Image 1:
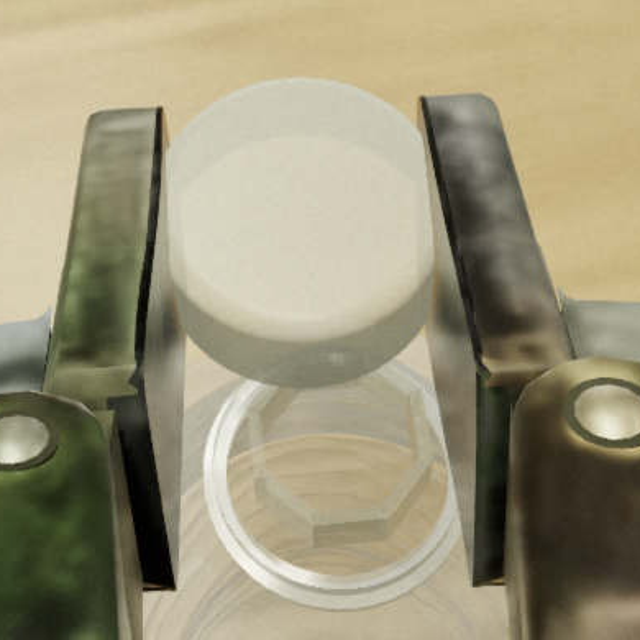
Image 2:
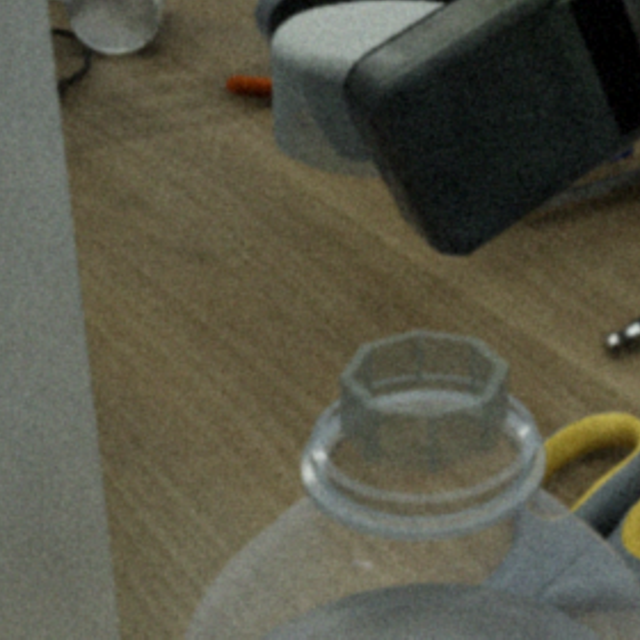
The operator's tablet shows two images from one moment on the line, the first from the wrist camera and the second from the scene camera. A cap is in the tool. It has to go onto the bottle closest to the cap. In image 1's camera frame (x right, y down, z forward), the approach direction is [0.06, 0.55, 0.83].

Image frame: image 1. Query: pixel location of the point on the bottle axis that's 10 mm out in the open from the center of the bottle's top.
(339, 398)
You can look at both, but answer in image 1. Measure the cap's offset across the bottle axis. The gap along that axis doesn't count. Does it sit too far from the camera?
Yes.
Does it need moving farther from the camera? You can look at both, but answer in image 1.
No.
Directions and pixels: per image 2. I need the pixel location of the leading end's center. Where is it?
(397, 131)
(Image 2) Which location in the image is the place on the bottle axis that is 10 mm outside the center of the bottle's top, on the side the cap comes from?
(426, 297)
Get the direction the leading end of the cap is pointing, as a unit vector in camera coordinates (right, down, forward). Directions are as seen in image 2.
[-0.06, 0.92, 0.40]
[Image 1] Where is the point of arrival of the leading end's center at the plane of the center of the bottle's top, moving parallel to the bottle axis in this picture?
(305, 390)
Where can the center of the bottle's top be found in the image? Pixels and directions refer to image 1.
(338, 433)
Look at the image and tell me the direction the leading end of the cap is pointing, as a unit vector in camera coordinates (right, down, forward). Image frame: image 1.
[0.07, 0.56, 0.82]
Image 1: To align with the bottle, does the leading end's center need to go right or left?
Right
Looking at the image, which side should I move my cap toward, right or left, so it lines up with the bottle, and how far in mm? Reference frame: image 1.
Right, 3.5 mm
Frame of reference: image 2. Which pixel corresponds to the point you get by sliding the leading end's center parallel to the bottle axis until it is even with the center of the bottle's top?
(398, 393)
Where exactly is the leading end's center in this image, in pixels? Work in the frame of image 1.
(301, 255)
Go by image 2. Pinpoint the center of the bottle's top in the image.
(425, 370)
